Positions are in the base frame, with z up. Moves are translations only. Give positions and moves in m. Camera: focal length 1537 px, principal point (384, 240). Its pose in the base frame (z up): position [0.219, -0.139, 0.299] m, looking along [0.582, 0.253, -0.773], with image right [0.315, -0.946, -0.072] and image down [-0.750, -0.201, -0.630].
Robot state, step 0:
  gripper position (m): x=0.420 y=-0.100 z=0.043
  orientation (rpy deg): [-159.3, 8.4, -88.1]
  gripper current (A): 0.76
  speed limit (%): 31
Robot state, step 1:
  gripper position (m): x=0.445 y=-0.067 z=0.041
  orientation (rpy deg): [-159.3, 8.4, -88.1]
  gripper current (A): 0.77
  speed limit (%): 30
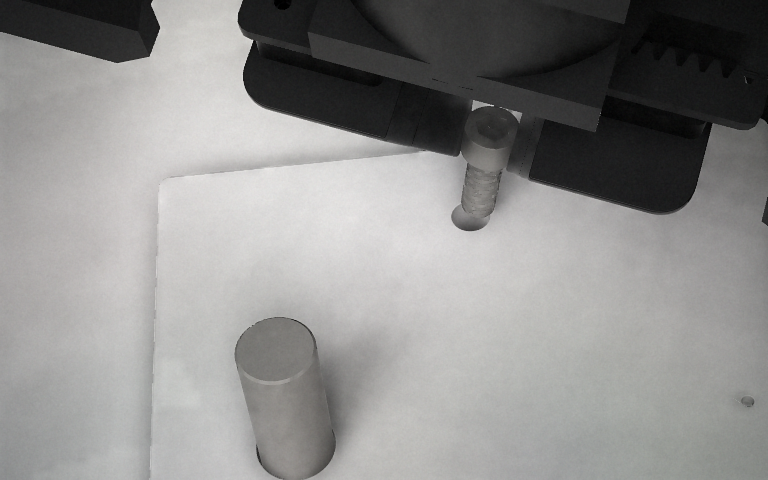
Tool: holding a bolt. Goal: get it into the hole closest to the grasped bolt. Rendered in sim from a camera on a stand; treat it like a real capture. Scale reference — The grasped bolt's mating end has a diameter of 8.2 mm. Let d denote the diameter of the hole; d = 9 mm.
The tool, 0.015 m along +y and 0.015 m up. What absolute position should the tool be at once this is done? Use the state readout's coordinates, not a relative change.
x=0.445 y=-0.052 z=0.056
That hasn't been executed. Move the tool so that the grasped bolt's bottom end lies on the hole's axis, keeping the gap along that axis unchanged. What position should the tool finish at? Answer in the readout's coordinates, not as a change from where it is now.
x=0.442 y=-0.066 z=0.041
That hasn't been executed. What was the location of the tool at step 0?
x=0.420 y=-0.100 z=0.043
